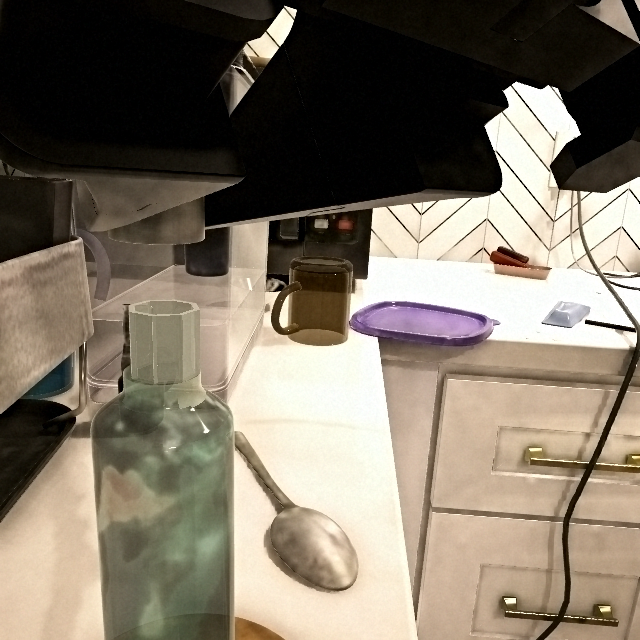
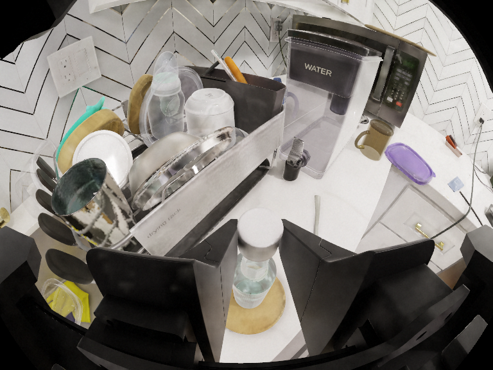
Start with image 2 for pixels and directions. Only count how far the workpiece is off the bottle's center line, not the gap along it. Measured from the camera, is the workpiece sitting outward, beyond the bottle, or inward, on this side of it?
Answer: Outward

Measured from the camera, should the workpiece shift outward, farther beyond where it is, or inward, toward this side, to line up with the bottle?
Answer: Inward

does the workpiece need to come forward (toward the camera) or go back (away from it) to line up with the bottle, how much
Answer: forward, 3.0 mm
